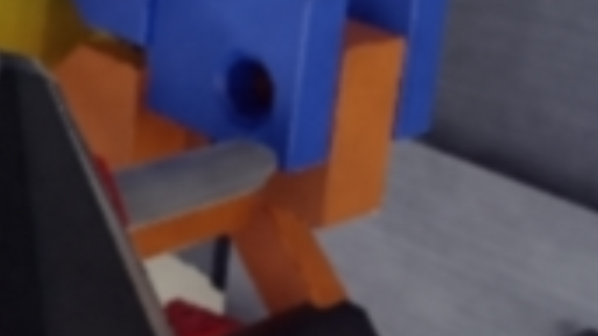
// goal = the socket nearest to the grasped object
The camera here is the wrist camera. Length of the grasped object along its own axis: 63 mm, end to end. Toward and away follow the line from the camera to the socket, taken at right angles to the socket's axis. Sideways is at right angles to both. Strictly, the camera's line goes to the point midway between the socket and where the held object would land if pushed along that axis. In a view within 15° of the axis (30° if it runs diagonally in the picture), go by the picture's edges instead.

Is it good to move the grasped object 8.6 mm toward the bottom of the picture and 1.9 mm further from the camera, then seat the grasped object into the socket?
No. That move goes the wrong way. Tilt the grasped object's back end 3.1° further from the camera, pivoting on its leading end. Shift the grasped object 8.6 mm toward the top of the picture and 1.9 mm further from the camera. Then push it straight in.
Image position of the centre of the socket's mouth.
[243, 90]
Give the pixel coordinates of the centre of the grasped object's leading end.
[269, 158]
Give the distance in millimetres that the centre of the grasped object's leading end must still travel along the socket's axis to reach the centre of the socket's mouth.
1.1 mm
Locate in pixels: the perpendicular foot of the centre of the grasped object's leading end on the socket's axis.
[237, 91]
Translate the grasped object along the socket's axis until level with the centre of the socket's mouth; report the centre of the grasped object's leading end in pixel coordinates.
[274, 157]
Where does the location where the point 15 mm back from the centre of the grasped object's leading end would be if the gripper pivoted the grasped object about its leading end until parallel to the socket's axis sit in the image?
[184, 182]
